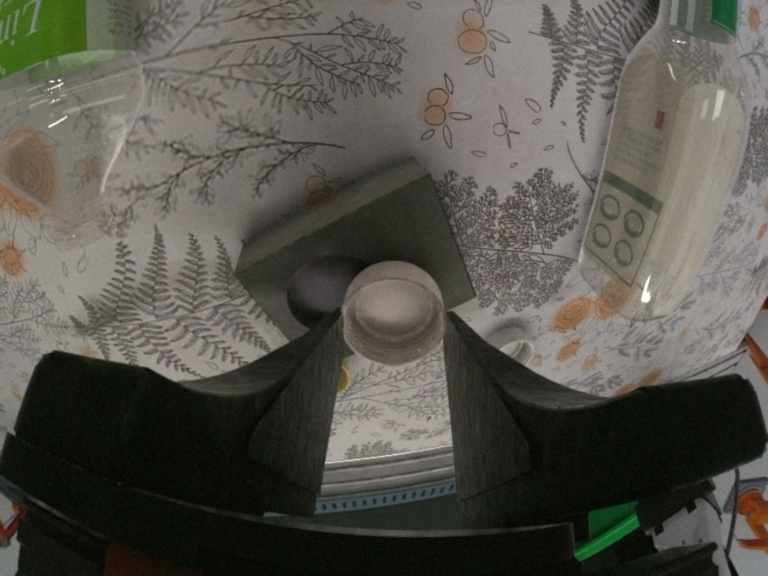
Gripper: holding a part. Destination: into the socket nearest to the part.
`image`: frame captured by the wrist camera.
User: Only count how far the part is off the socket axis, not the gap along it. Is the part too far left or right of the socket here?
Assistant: right

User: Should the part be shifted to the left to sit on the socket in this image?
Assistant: Yes

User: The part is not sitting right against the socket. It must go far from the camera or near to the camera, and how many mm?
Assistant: Near to the camera, by 4.6 mm.

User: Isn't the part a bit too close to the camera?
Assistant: No

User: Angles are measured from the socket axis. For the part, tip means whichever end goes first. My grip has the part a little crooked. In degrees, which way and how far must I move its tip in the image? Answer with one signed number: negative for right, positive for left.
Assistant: 11°

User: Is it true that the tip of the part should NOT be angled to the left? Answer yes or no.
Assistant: no

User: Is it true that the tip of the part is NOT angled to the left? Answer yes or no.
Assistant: yes

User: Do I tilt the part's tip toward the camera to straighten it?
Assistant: Yes.
